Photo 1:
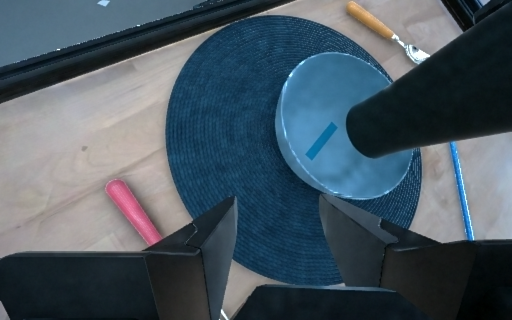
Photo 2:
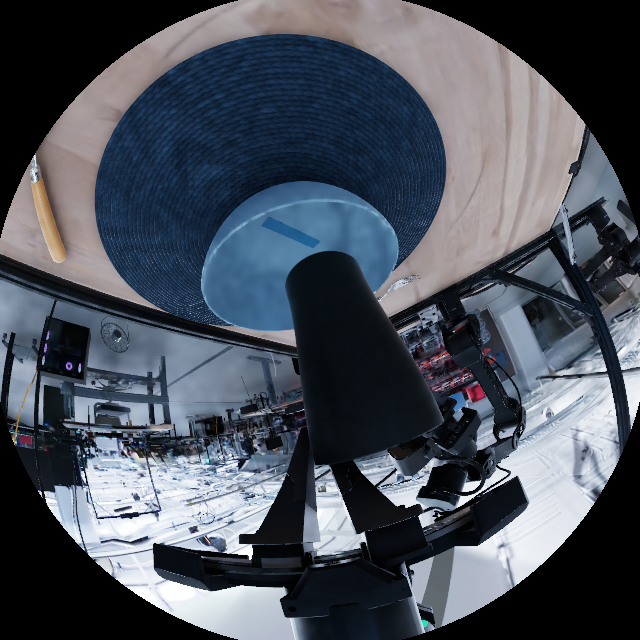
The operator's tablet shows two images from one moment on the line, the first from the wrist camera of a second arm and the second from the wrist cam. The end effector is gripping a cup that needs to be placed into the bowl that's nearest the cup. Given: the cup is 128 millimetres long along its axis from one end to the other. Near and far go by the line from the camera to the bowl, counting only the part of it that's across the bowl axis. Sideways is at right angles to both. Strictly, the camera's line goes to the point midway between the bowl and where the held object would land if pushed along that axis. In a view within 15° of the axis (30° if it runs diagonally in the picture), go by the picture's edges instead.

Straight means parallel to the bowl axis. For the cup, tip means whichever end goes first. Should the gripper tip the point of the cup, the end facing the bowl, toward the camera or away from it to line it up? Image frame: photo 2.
Toward the camera

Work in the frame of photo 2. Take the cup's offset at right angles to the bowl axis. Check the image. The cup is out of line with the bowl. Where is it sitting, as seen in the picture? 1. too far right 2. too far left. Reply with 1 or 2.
1

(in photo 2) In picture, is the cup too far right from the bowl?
Yes

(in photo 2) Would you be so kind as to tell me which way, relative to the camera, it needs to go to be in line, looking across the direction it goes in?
Away from the camera

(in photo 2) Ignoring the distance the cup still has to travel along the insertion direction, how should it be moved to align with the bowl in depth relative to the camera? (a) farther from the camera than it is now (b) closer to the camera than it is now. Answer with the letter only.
a

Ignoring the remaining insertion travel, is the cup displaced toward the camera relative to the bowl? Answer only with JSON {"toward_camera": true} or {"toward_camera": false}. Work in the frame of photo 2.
{"toward_camera": true}
